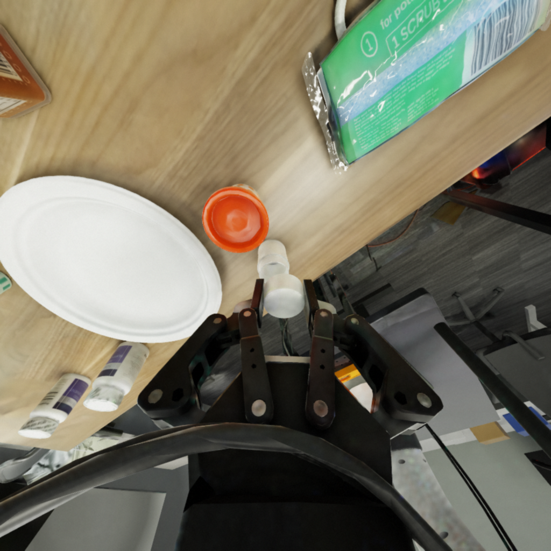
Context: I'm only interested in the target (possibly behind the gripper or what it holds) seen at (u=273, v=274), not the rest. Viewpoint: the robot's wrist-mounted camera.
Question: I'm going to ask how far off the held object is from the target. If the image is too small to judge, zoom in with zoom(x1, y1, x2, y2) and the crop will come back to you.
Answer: zoom(230, 230, 330, 330)
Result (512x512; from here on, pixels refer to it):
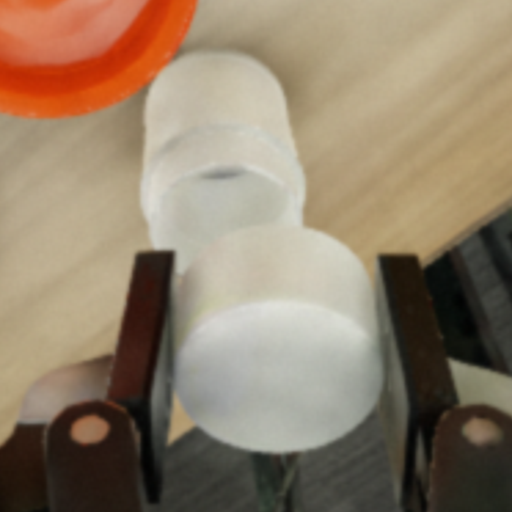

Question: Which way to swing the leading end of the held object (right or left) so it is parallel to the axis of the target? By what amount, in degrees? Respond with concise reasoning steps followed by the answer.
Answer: Leading end at [274, 301]
20 mm back along its center line: [278, 387]
If it were straight, that would be at [286, 385]
The difference has a component of 8.3 px left
At about 6.59 px/mm, that's 8.3 / 6.59 = 1.3 mm
Its back end leans asin(1.3 / 20) = 4° that way, so its leading end points right
So: 4 degrees left

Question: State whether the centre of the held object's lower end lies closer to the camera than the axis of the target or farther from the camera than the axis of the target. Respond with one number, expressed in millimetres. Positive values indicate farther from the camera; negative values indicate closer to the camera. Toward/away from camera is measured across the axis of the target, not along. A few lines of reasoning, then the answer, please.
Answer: Leading end at [274, 301], target at [226, 229]
Gap along the axis ≈ 26.3 mm
Pushed straight on, it lands at [263, 213]
Its miss has a component of 11.6 px closer to the camera
Scale that way ≈ 4.3 px/mm
Offset = 11.6 / 4.3 = 2.7 mm
So: -2.7

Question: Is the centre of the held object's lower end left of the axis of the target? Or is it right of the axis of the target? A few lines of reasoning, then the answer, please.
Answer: Leading end at [274, 301], target at [226, 229]
Gap along the axis ≈ 26.3 mm
Pushed straight on, it lands at [263, 213]
Its miss has a component of 38.4 px right
Scale that way ≈ 5.24 px/mm
Offset = 38.4 / 5.24 = 7.3 mm
So: right
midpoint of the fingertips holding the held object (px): [274, 294]
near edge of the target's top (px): [218, 162]
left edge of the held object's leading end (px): [178, 307]
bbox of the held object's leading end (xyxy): [178, 223, 372, 371]
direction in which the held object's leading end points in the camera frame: [0.01, -0.60, 0.80]
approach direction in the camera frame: [-0.05, -0.58, 0.81]
